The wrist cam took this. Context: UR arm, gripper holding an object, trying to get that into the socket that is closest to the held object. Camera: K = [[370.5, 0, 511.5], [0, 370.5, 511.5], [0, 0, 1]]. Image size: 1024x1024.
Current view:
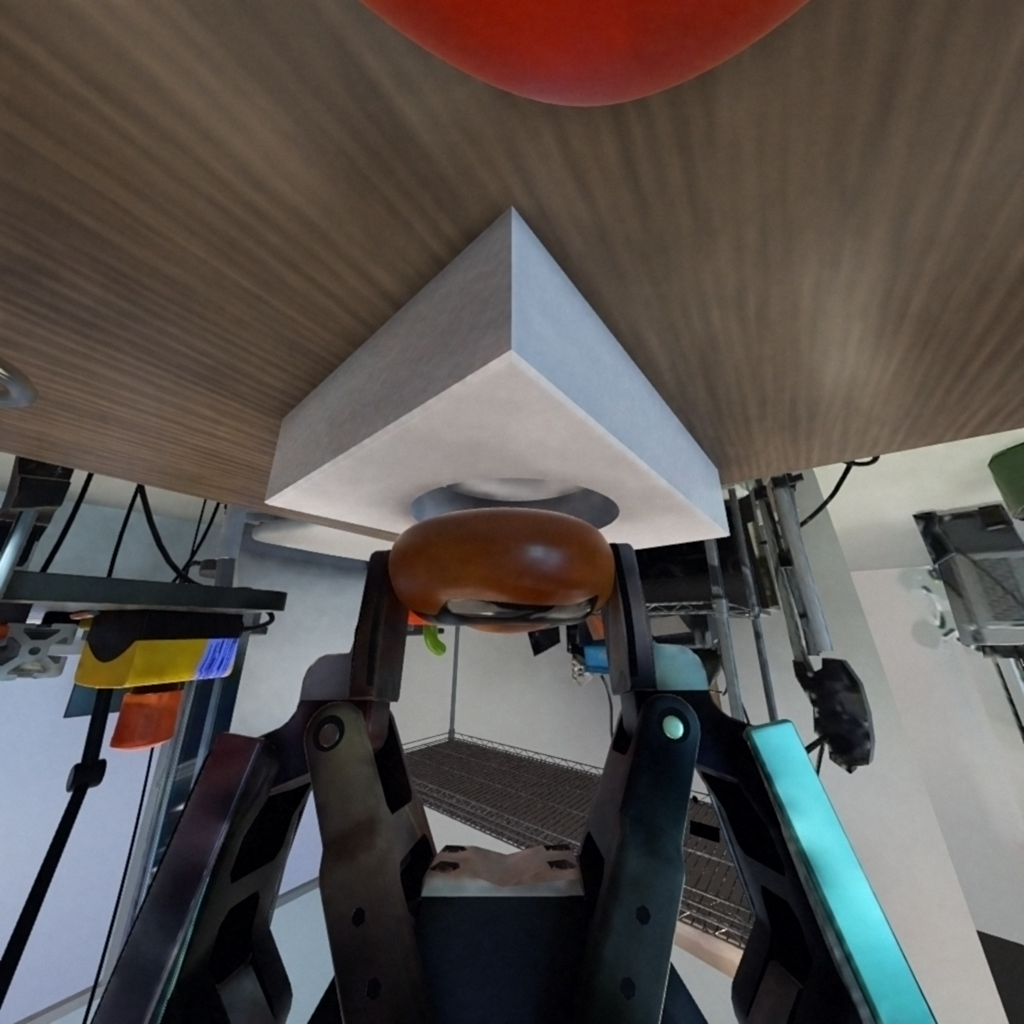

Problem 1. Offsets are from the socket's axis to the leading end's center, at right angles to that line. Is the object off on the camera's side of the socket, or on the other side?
the camera's side
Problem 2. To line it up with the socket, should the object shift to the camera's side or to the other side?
the other side
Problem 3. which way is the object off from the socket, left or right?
left
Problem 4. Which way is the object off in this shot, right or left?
It's off to the left.
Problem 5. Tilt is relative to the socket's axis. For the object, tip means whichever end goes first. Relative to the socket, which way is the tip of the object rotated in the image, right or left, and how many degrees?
Left, 2 degrees
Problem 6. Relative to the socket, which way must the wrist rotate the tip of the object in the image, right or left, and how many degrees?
Right, 2 degrees
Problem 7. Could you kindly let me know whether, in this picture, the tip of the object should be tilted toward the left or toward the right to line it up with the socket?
The tip should be tilted toward the right.
